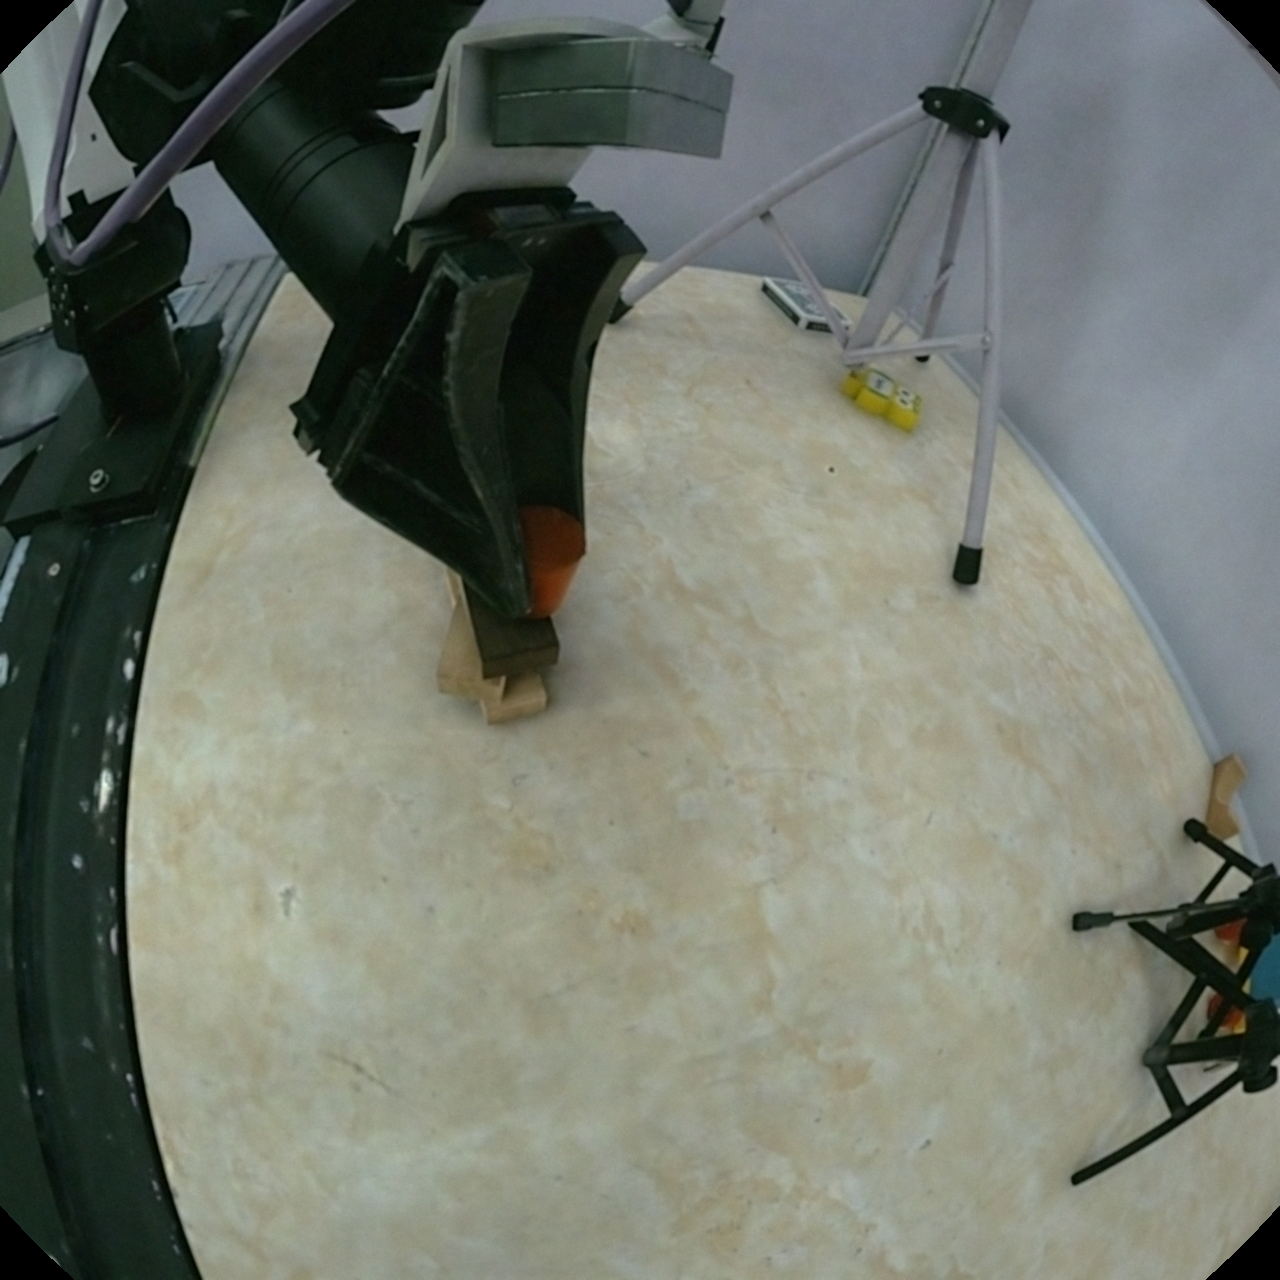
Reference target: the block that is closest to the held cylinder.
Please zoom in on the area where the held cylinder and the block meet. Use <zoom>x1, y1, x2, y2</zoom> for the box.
<zoom>380, 440, 640, 700</zoom>
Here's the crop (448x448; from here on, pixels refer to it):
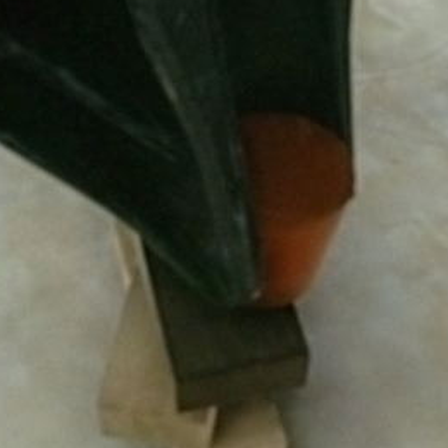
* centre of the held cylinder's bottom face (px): x=255, y=253
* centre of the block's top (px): x=211, y=255
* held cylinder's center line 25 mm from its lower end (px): x=280, y=177
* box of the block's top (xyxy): [122, 148, 312, 383]
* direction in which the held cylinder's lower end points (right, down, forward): [-0.34, 0.55, 0.76]
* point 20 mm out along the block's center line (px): x=211, y=197
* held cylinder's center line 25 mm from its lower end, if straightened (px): x=261, y=178
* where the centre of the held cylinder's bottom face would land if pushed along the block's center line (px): x=255, y=264
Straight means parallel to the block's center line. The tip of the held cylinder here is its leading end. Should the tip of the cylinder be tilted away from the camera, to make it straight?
Yes
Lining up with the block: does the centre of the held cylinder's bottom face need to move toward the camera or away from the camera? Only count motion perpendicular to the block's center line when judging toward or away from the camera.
away
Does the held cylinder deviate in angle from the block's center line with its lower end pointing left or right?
left
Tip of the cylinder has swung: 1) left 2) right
1
